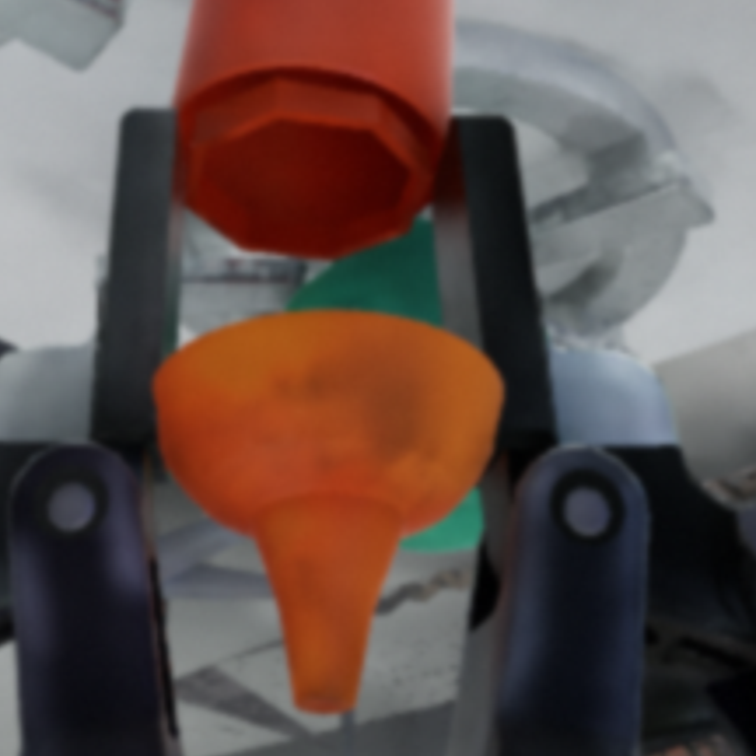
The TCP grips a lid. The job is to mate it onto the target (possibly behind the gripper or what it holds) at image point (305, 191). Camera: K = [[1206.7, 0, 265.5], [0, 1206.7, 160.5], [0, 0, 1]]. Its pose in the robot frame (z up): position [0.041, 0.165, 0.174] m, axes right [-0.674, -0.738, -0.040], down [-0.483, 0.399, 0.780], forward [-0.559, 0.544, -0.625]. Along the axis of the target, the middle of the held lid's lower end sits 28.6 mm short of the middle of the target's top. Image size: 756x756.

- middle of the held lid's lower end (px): (325, 399)
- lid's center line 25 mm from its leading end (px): (338, 656)
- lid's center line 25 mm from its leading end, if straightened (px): (322, 657)
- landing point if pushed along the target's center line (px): (327, 175)

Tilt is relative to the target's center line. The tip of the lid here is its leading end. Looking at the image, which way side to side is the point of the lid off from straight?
Left

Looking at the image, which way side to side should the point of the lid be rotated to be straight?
Right

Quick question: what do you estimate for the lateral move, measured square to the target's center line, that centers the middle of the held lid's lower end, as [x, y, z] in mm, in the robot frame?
[-0.7, 3.9, 0.0]

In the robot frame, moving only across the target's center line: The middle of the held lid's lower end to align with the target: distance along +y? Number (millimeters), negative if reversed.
4

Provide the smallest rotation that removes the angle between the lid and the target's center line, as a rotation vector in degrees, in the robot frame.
[-3, 2, 0]

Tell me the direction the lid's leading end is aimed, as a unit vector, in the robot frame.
[0.03, 0.05, -1.00]

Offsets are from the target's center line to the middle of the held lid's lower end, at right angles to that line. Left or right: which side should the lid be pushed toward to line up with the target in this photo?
left

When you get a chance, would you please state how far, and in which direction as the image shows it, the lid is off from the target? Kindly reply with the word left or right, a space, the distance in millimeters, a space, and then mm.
right 3 mm

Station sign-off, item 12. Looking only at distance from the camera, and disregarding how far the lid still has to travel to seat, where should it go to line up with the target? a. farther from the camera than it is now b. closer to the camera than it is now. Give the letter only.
a

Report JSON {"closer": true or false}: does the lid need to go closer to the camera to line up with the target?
{"closer": false}

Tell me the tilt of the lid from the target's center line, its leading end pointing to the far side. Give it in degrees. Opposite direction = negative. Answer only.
0
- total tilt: 3°
